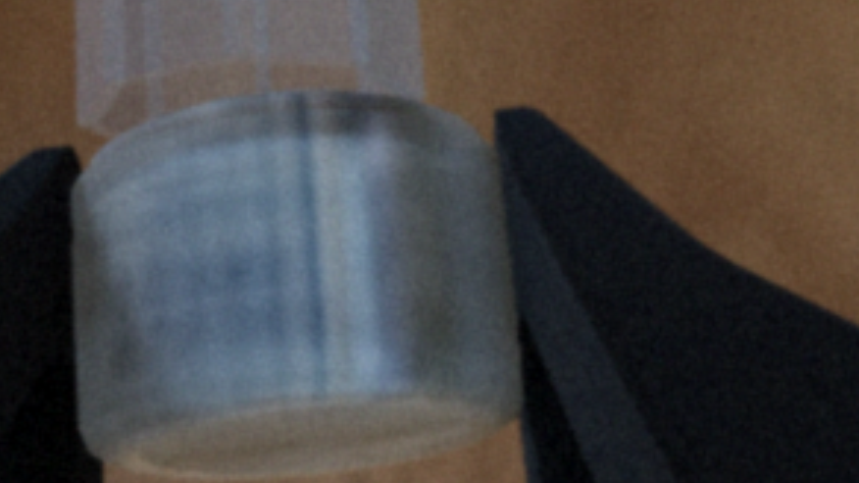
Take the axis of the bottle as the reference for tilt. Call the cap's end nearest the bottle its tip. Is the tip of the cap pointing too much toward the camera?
No

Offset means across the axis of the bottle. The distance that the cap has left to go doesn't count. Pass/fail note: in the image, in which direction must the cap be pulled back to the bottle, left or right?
Left

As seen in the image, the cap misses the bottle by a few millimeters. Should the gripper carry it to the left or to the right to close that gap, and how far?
To the left, 2 mm

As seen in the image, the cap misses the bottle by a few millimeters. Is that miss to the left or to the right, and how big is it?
To the right, 2 mm
